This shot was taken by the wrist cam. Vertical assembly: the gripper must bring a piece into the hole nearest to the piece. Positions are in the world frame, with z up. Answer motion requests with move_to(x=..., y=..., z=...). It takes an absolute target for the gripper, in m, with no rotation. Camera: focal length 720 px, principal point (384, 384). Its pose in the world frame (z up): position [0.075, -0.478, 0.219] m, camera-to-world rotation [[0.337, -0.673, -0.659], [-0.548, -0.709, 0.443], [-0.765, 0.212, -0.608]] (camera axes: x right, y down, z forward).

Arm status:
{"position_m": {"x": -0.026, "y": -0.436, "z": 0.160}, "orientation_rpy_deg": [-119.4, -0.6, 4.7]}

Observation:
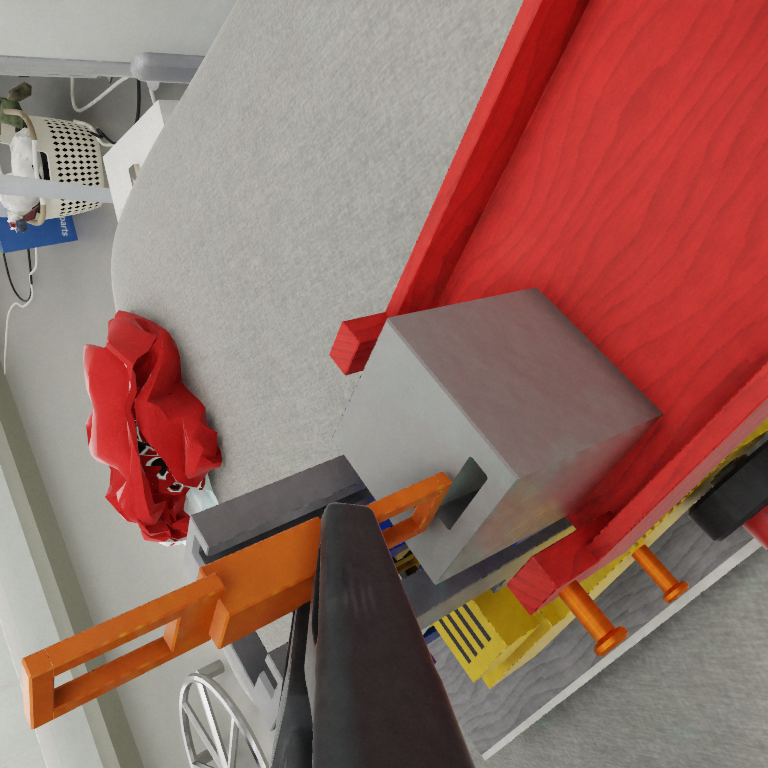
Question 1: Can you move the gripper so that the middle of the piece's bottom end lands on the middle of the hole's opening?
move_to(x=-0.020, y=-0.439, z=0.159)
